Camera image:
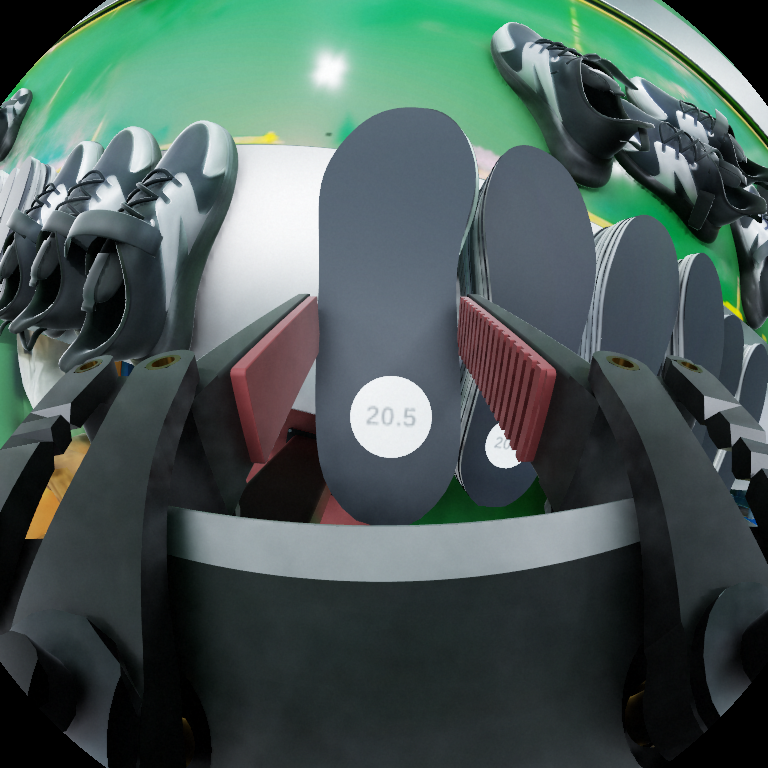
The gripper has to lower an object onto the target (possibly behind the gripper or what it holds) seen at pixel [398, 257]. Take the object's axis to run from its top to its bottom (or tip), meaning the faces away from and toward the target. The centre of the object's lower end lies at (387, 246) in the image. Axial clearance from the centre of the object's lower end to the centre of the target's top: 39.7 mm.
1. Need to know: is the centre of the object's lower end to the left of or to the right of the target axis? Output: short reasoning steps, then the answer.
Bottom at (387, 246), target at (398, 257)
Gap along the axis ≈ 39.7 mm
Pushed straight on, it lands at (387, 266)
Its miss has a component of 11.0 px to the left
Scale that way ≈ 1.8 px/mm
Offset = 11.0 / 1.8 = 6.1 mm
Answer: left
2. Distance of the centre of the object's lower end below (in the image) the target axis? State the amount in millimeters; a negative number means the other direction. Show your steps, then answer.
Bottom at (387, 246), target at (398, 257)
Gap along the axis ≈ 39.7 mm
Pushed straight on, it lands at (387, 266)
Its miss has a component of 8.7 px toward the bottom of the picture
Scale that way ≈ 1.71 px/mm
Offset = 8.7 / 1.71 = 5.1 mm
Answer: 5.1
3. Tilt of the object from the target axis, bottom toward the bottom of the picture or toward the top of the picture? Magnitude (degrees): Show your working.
Bottom at (387, 246)
10 mm back along its center line: (388, 232)
If it were straight, that would be at (387, 239)
The difference has a component of 6.8 px toward the top of the picture
At about 2.25 px/mm, that's 6.8 / 2.25 = 3.0 mm
Its top leans asin(3.0 / 10) = 17° that way, so its bottom points toward the bottom of the picture
Answer: 17° down
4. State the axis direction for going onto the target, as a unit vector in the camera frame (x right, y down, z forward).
[0.01, -0.13, 0.99]
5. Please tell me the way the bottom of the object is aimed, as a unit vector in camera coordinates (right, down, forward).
[-0.01, 0.18, 0.98]
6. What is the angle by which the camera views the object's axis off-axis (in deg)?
35
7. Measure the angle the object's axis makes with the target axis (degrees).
18
